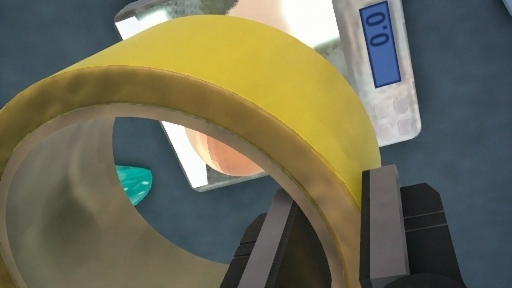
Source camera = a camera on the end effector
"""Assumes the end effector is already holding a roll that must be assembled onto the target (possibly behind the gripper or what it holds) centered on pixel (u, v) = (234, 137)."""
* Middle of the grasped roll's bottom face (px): (223, 169)
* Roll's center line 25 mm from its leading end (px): (198, 211)
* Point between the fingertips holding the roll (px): (346, 230)
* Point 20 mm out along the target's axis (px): (228, 166)
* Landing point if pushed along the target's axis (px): (231, 131)
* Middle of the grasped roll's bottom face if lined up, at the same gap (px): (226, 176)

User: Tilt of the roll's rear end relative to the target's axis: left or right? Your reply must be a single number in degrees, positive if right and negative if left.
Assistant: -10

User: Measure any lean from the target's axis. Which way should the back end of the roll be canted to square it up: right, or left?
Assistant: It should be canted right.

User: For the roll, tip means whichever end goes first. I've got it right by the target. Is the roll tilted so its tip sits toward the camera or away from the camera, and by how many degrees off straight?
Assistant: Tip away from the camera, 2°

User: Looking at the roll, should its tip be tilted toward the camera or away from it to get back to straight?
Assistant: toward

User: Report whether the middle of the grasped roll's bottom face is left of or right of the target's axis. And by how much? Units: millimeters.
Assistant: 1.4 mm left

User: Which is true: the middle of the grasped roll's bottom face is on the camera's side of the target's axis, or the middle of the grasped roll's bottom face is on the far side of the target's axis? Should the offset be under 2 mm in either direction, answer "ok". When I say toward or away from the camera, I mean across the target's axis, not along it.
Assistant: Camera's side

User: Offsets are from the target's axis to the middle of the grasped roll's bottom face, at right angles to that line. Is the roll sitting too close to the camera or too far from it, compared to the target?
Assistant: Too close
